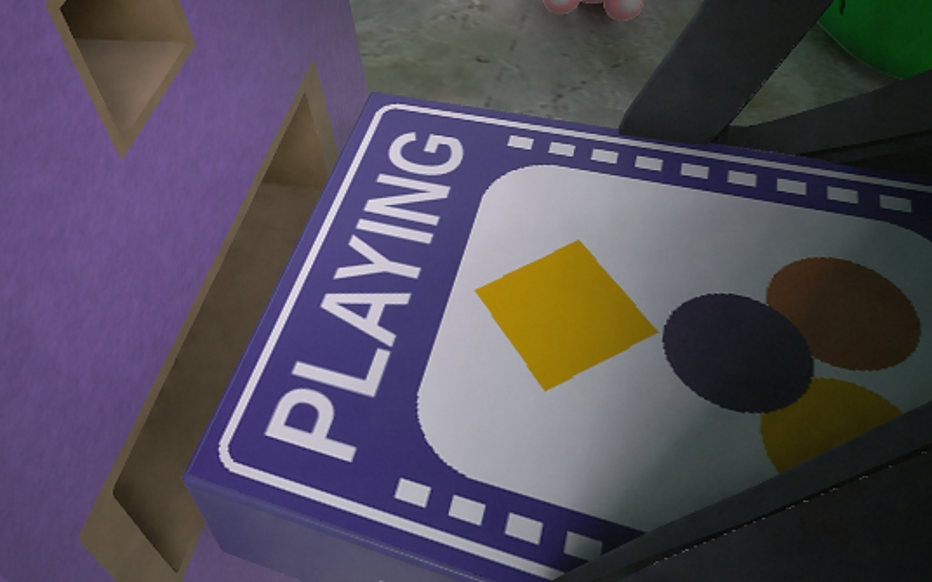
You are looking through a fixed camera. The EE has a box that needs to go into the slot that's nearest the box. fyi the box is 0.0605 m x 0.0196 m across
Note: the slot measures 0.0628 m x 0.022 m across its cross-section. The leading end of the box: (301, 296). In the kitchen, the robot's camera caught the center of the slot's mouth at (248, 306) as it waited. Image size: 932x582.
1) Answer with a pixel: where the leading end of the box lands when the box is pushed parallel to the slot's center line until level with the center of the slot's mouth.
(248, 287)

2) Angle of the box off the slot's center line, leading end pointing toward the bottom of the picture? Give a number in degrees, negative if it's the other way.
-5

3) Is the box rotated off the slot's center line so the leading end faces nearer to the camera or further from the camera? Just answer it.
nearer

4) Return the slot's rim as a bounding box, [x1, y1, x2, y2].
[110, 90, 332, 575]

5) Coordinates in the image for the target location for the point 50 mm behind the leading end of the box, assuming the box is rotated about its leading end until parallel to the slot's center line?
(731, 361)

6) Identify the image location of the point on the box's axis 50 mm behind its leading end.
(724, 401)

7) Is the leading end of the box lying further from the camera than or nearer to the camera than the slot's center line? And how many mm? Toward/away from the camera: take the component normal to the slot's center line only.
nearer, 1 mm

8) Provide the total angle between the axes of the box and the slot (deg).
5°
